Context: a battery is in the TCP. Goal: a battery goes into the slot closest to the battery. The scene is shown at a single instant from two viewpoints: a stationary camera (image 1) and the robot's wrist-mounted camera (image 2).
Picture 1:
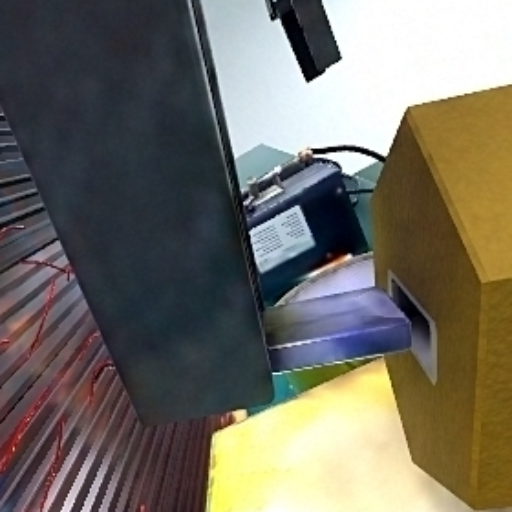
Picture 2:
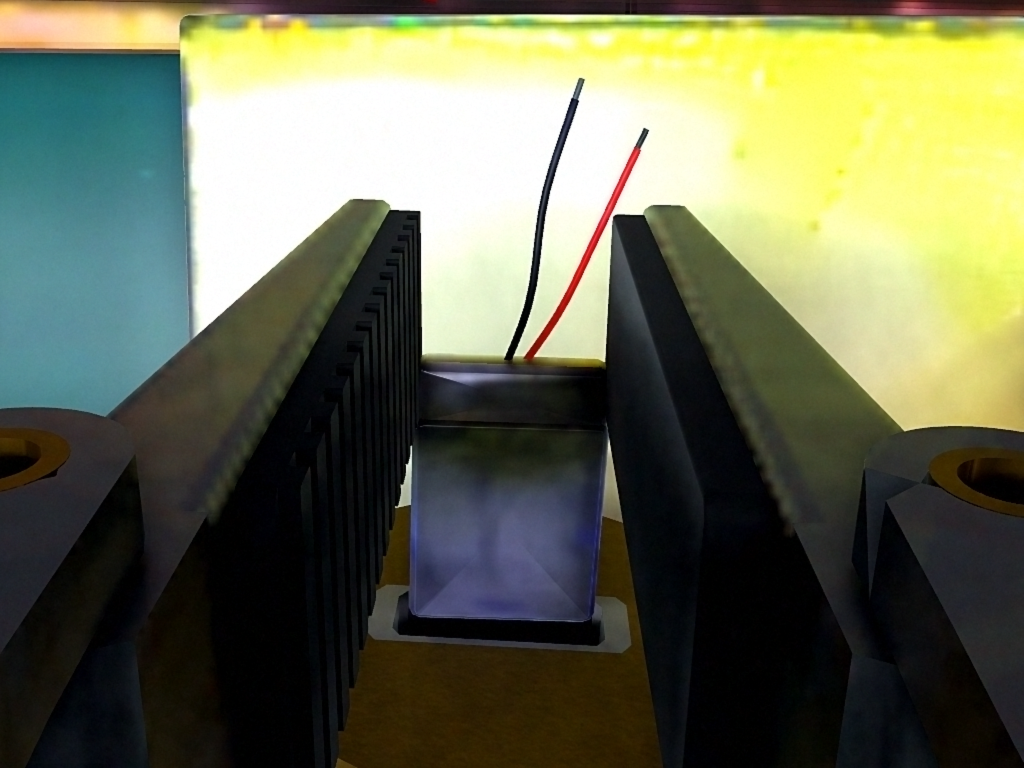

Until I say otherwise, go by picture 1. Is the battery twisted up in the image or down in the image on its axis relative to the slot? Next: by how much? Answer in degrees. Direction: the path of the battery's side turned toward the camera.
2 degrees up
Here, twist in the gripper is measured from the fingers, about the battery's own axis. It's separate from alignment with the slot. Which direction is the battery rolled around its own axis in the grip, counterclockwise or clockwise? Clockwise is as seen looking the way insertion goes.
counterclockwise
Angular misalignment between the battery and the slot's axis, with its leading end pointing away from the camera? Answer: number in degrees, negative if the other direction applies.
0
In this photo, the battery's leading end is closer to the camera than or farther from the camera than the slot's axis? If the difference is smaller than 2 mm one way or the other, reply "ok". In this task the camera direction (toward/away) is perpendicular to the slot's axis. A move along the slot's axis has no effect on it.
ok
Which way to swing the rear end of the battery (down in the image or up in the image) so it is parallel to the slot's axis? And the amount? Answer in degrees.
1 degree up
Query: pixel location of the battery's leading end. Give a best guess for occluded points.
(396, 314)
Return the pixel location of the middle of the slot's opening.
(408, 320)
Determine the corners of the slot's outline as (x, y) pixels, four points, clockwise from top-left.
(391, 276), (430, 324), (430, 374), (392, 317)
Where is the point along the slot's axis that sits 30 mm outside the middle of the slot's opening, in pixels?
(240, 347)
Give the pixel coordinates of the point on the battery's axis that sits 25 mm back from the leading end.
(255, 340)
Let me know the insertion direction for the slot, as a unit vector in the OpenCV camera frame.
[0.98, -0.15, -0.12]
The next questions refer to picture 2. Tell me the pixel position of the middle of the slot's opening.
(499, 617)
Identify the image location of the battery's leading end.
(501, 609)
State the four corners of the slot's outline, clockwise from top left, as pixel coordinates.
(400, 590), (601, 601), (605, 646), (390, 634)
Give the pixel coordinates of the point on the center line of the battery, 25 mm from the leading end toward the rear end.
(512, 397)
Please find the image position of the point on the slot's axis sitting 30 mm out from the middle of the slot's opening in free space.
(513, 367)
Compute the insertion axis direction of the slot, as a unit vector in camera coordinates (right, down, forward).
[-0.05, 0.92, 0.38]
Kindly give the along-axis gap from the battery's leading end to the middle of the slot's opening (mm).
2
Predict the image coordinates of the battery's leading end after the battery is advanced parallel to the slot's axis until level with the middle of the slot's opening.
(500, 625)
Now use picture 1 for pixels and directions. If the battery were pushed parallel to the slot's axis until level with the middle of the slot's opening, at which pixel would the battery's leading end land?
(408, 312)
